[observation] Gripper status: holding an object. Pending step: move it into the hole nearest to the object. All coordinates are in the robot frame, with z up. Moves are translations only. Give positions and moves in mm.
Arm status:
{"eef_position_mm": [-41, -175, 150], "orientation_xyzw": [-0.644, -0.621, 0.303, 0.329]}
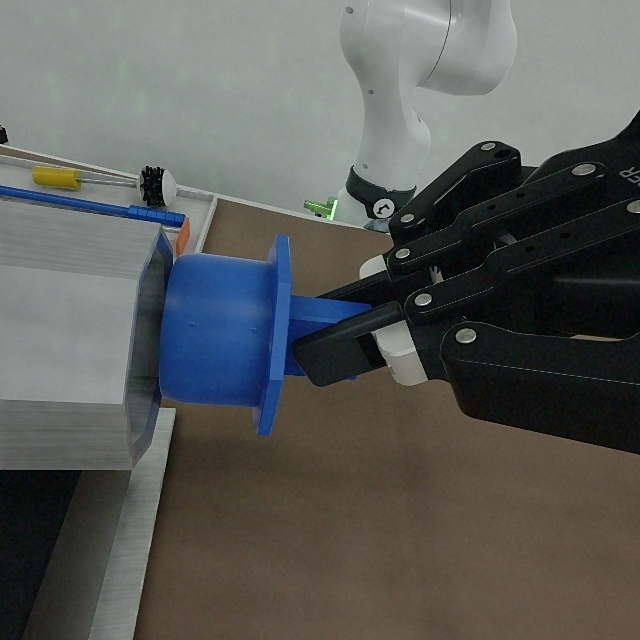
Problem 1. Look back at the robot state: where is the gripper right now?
[-41, -175, 150]
